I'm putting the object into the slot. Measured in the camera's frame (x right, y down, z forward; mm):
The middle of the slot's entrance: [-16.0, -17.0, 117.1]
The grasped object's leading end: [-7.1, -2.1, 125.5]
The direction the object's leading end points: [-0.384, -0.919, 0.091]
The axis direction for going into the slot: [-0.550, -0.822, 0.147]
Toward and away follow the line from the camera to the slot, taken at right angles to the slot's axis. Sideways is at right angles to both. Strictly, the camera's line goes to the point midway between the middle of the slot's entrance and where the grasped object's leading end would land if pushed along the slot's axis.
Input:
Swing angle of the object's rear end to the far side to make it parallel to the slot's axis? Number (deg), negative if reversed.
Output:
-4
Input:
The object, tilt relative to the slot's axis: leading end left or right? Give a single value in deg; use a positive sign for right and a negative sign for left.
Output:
+11
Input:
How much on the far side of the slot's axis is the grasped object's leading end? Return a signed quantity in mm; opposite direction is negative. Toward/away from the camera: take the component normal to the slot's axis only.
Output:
+10.8
